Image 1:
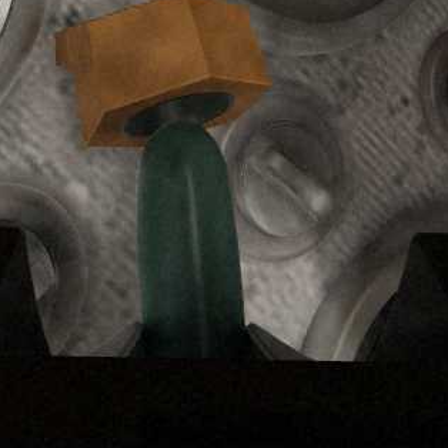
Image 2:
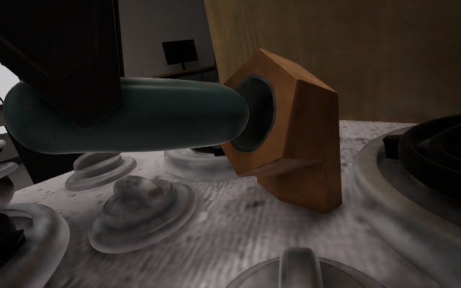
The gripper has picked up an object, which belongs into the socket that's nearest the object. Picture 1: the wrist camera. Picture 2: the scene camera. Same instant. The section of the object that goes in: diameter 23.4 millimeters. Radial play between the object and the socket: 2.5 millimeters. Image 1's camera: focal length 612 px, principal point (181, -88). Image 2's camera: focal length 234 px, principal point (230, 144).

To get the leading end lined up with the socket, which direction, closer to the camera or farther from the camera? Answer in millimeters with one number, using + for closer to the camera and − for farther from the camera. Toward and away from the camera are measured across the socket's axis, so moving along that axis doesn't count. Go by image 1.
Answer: 0.2
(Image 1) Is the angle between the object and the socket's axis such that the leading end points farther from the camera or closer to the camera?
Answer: Closer
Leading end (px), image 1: (178, 120)
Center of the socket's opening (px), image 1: (178, 116)
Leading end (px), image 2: (245, 114)
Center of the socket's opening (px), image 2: (247, 113)
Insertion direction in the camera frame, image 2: [0.82, 0.08, 0.57]
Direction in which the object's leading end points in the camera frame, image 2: [0.90, -0.06, 0.44]
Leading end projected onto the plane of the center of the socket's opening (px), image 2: (247, 114)
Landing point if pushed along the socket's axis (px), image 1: (177, 116)
